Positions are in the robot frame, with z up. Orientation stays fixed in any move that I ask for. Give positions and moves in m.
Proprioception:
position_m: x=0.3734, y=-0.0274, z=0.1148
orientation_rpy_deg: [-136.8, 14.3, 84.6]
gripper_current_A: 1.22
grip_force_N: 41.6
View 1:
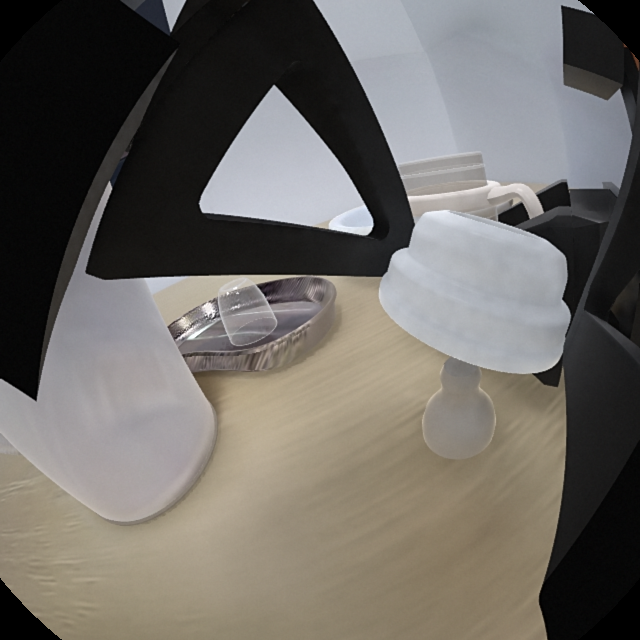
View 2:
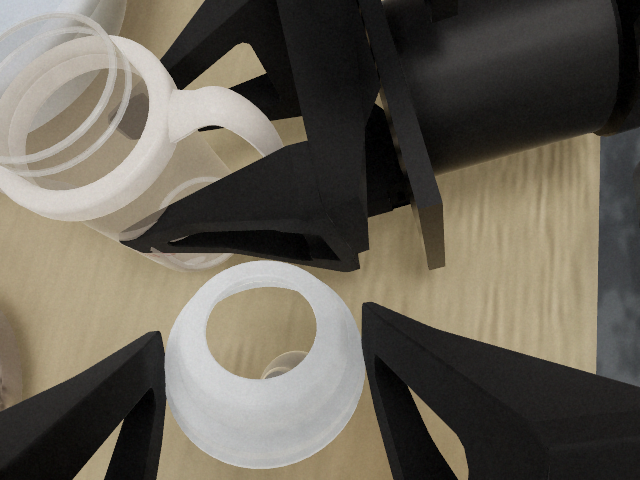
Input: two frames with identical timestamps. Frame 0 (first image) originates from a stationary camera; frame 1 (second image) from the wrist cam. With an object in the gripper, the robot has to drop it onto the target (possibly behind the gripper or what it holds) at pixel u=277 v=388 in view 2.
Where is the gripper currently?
x=0.3734, y=-0.0274, z=0.1148
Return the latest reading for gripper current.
1.22 A
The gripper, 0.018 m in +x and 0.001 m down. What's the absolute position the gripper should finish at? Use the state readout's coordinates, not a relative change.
x=0.3914, y=-0.0274, z=0.1138
